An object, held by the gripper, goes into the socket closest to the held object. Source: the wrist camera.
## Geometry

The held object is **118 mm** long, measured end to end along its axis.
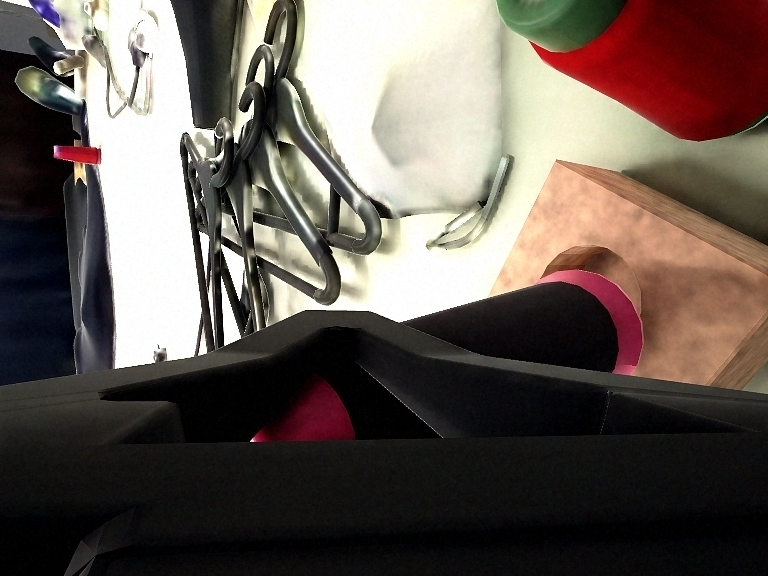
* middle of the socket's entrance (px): (583, 302)
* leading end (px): (578, 332)
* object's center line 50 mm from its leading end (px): (488, 372)
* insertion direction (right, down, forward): [0.81, -0.03, 0.59]
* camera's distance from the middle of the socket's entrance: 19.0 cm
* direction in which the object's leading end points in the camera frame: [0.72, -0.14, 0.68]
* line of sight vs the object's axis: 27.7°
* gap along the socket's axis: 20.6 mm
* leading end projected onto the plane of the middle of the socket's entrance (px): (612, 327)
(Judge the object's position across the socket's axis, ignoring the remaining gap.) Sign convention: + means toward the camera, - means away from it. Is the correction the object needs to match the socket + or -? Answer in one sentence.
The correction is -.
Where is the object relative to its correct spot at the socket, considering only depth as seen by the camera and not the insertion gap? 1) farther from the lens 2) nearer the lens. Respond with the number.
2
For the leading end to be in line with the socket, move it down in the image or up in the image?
up
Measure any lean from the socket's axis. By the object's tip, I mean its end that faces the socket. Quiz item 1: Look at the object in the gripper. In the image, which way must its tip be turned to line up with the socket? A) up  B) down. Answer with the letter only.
B
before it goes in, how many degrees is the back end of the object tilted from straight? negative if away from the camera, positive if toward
+6.6°
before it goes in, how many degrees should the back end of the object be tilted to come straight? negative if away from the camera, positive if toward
-6.6°
